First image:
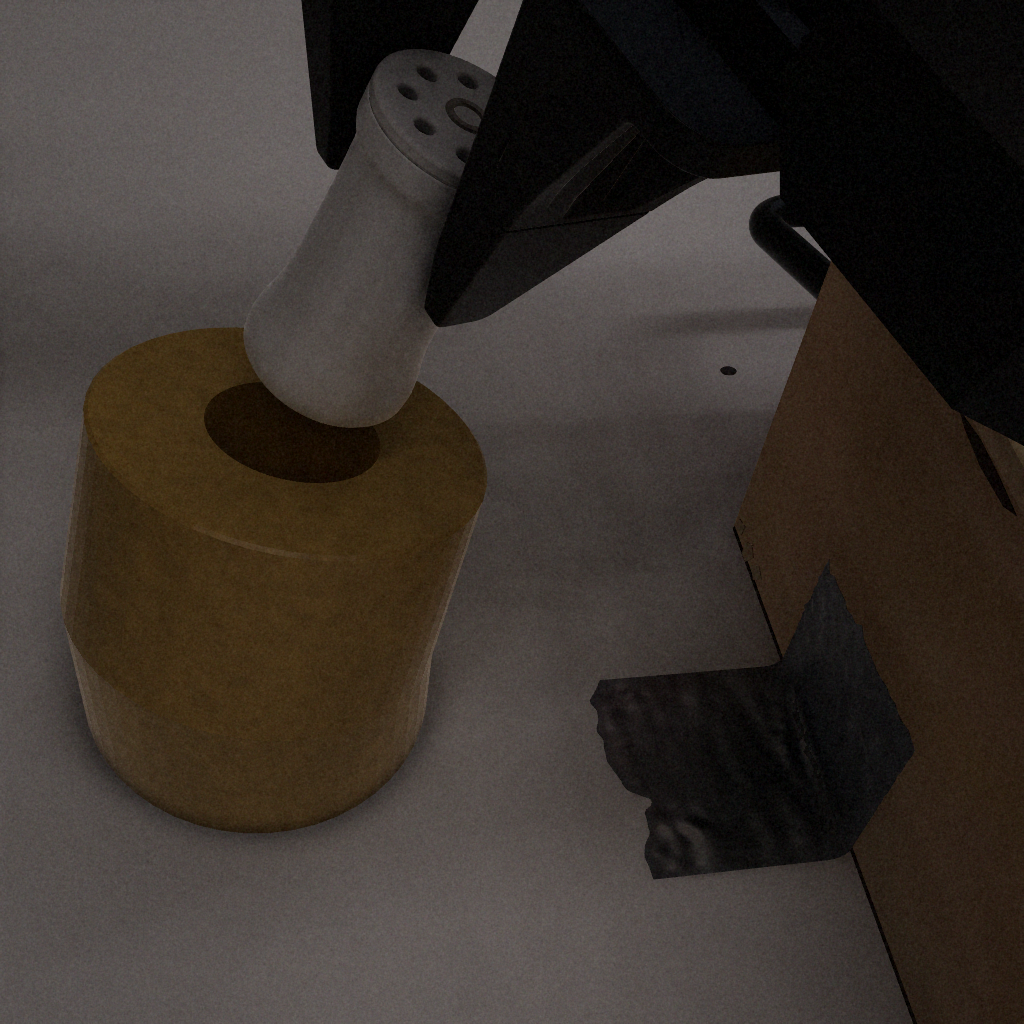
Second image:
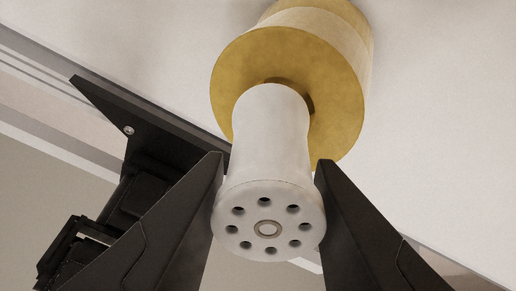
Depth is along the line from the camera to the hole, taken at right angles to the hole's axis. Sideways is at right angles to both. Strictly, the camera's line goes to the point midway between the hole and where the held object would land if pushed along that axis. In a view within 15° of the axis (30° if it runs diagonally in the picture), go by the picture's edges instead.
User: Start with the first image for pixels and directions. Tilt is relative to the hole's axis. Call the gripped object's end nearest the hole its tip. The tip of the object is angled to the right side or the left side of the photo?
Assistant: It is angled to the left side.
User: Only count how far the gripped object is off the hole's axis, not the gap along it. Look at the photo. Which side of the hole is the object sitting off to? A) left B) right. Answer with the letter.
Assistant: B
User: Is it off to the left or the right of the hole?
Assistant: right
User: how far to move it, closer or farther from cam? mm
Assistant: closer, 2.7 mm
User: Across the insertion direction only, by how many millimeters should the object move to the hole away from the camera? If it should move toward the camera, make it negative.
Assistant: -2.7 mm
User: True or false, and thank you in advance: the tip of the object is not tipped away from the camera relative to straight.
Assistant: False
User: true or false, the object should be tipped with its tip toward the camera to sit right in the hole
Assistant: true
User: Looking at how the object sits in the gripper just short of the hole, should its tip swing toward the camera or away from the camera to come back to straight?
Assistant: Its tip should swing 14° toward the camera.
